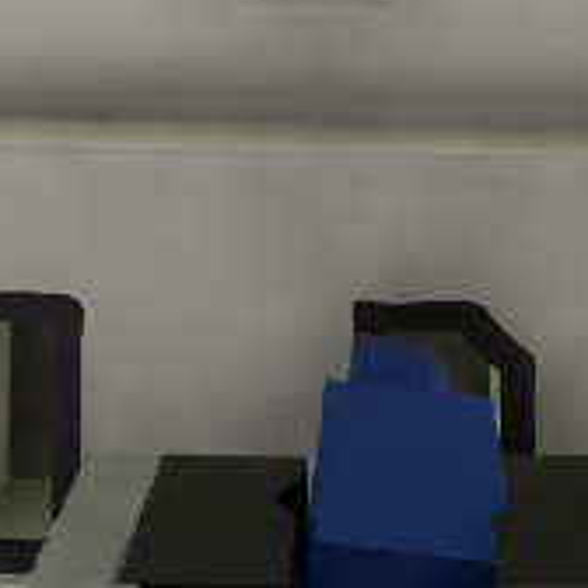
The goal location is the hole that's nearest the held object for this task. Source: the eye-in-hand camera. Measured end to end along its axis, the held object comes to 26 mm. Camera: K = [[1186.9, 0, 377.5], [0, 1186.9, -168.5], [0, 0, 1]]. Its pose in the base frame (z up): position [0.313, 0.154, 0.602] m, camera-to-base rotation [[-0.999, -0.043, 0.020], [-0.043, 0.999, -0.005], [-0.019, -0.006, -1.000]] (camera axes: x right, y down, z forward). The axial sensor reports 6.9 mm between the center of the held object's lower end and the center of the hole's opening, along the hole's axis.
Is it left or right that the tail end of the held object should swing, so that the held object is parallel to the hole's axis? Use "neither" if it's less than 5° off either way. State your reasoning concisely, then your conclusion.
Leading end at (390, 433)
10 mm back along its center line: (390, 522)
If it were straight, that would be at (388, 504)
The difference has a component of 1.5 px right
At about 13.99 px/mm, that's 1.5 / 13.99 = 0.1 mm
Its tail end leans asin(0.1 / 10) = 1° that way, so its leading end points left
Answer: neither
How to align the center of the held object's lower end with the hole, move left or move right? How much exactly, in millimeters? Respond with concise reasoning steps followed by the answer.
Leading end at (390, 433), hole at (441, 438)
Gap along the axis ≈ 6.9 mm
Pushed straight in, it lands at (390, 393)
Its miss has a component of 49.9 px left
Scale that way ≈ 11.68 px/mm
Offset = 49.9 / 11.68 = 4.3 mm
Answer: 4.3 mm right
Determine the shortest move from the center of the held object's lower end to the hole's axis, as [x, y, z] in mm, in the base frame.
[-4.5, 3.6, 0.0]
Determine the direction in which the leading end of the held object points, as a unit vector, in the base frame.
[0.02, -0.14, -0.99]
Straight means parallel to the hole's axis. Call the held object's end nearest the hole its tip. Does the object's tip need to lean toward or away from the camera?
It needs to lean away from the camera.
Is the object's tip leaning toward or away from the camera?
It's leaning toward the camera.
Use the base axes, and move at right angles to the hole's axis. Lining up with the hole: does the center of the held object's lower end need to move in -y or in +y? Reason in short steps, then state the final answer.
Move right ≈ 4.3 mm, along [-1.00, -0.07, 0.00]
Move away from the camera ≈ 3.9 mm, along [-0.07, 1.00, 0.00]
y: 4.3 × -0.07 + 3.9 × 1.0 = 3.6 mm
Answer: +y
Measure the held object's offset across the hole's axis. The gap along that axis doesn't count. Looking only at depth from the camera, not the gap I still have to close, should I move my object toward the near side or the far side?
Toward the far side.
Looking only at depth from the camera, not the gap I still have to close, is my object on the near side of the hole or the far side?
It's on the near side.
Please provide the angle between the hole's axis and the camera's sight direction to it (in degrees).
27
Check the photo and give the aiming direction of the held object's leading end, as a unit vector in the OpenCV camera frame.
[0.00, -0.13, 0.99]
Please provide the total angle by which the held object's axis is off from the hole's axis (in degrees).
8
